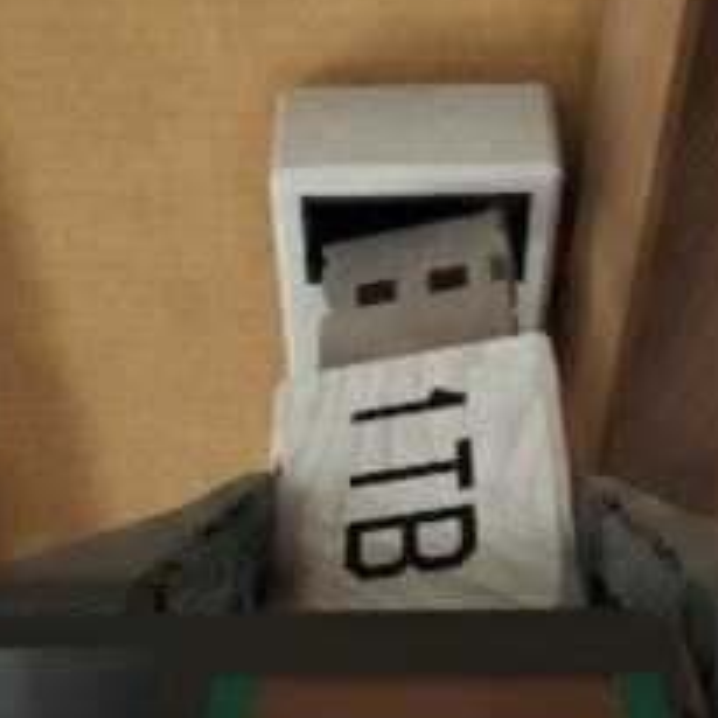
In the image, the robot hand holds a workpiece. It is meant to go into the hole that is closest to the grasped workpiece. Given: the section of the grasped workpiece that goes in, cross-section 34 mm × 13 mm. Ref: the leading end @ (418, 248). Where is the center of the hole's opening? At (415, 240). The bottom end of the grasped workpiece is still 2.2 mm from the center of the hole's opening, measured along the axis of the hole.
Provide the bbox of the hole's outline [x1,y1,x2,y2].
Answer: [310, 201, 520, 277]
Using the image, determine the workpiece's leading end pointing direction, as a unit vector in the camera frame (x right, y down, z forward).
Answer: [0.02, -0.75, 0.66]
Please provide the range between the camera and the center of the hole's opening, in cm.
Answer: 24.4 cm
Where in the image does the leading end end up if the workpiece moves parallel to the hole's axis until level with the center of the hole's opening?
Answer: (418, 240)
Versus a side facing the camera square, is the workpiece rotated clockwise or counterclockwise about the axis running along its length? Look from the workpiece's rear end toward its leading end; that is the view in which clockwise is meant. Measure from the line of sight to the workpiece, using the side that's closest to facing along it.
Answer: counterclockwise
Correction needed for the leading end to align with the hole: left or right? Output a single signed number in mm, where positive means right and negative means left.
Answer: -0.6
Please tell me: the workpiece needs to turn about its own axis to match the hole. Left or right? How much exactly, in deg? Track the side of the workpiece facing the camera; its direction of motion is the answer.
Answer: right, 14°
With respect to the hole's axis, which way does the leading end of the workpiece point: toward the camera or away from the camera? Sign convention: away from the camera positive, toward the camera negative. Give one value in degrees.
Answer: 0
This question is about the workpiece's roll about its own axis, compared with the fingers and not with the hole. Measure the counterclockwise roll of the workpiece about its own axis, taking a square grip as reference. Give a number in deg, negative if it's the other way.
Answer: +12
